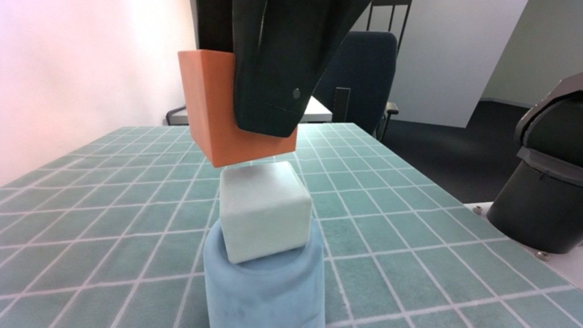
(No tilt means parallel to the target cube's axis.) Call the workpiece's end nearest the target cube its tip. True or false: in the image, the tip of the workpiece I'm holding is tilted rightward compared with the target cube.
False

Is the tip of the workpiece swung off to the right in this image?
No.

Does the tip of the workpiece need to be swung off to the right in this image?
Yes.

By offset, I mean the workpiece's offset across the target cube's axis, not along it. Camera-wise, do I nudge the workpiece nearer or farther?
nearer

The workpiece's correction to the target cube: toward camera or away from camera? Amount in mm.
Toward camera, 15.0 mm.

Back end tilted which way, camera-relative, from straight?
Away from the camera.

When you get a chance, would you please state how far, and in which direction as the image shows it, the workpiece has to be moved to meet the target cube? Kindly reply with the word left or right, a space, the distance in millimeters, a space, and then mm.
right 7.1 mm

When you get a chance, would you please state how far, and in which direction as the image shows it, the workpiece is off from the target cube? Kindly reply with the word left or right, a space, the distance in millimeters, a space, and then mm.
left 7.1 mm

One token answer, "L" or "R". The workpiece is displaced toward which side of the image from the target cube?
L

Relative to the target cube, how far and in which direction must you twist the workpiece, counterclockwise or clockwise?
Twist it 19° clockwise.

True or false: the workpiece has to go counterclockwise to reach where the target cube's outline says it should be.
False.

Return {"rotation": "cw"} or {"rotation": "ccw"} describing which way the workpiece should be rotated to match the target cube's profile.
{"rotation": "cw"}
